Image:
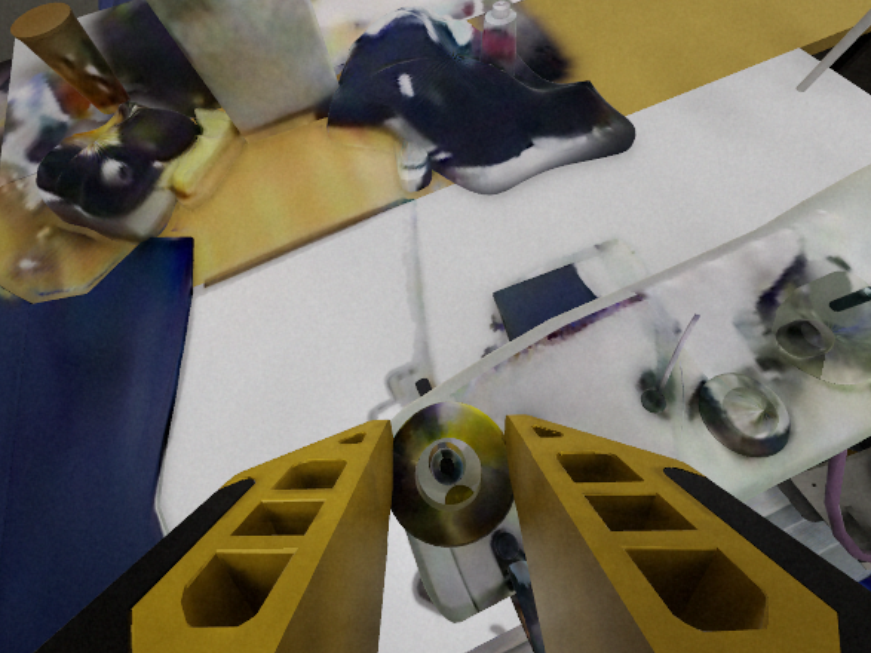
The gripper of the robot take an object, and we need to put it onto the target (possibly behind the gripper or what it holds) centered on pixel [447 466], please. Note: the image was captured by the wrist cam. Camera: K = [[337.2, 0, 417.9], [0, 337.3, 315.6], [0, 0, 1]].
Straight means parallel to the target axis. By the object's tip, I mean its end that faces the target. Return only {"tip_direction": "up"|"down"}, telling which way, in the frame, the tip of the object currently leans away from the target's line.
{"tip_direction": "up"}

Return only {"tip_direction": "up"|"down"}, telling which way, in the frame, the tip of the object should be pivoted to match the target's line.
{"tip_direction": "down"}

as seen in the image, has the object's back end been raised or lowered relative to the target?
it's been lowered.
